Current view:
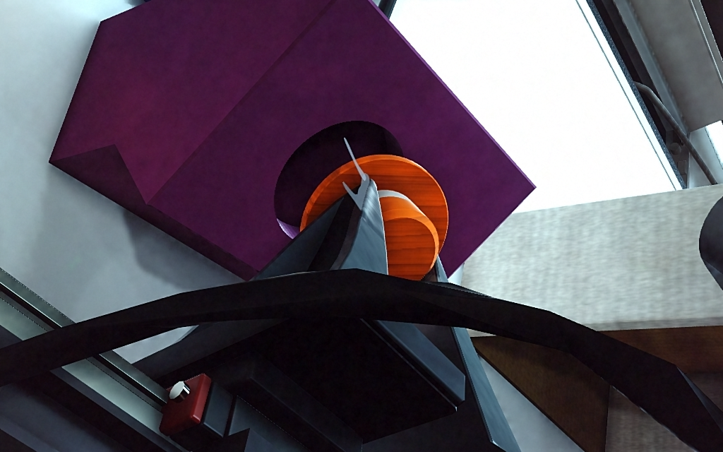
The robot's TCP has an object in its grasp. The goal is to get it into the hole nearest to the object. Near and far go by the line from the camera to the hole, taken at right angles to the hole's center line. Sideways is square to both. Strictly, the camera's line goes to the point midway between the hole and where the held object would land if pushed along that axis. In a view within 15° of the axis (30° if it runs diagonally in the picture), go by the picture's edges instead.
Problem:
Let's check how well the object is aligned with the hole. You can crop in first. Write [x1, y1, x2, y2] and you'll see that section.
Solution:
[230, 80, 510, 360]
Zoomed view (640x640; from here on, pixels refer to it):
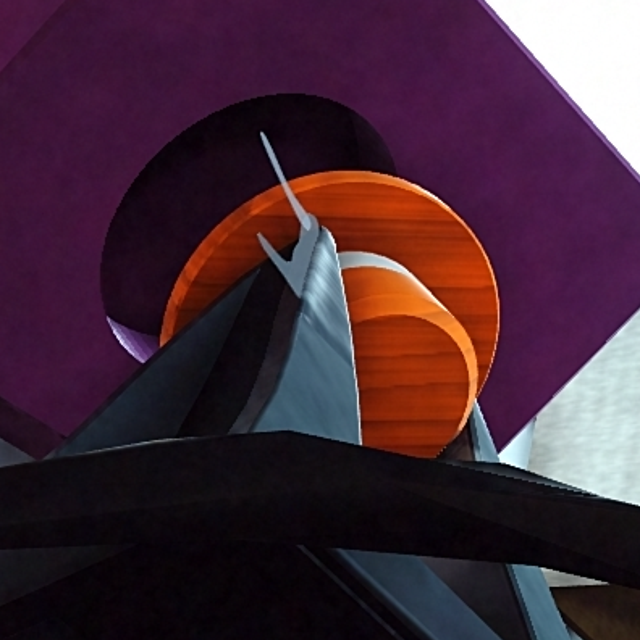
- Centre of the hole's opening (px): [254, 243]
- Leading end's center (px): [328, 334]
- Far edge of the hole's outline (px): [332, 331]
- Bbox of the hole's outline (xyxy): [100, 93, 399, 381]
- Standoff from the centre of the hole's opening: 19 mm
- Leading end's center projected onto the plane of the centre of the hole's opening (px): [247, 243]
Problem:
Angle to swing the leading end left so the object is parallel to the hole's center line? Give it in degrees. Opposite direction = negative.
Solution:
+1
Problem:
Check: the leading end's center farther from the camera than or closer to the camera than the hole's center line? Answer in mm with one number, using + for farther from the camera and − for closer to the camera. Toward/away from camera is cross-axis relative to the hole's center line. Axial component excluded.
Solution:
-1
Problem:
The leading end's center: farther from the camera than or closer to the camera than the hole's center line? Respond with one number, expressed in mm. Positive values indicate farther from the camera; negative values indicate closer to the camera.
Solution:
-1
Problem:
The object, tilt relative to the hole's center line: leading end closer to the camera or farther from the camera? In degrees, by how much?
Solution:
Farther, 14°
